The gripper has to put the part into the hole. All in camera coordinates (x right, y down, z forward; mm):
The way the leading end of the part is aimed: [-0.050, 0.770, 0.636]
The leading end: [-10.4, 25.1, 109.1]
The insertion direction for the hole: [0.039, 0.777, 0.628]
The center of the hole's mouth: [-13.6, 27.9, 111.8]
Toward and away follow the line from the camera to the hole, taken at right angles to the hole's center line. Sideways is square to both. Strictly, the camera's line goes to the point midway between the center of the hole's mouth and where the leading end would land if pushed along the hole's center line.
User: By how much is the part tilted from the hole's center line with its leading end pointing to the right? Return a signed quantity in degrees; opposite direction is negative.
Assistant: -5

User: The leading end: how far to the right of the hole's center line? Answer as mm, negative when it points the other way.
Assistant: 3.2

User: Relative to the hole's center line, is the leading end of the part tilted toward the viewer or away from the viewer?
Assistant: Away

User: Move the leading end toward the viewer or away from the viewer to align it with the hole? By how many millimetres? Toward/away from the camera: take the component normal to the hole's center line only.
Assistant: Away, 1.0 mm
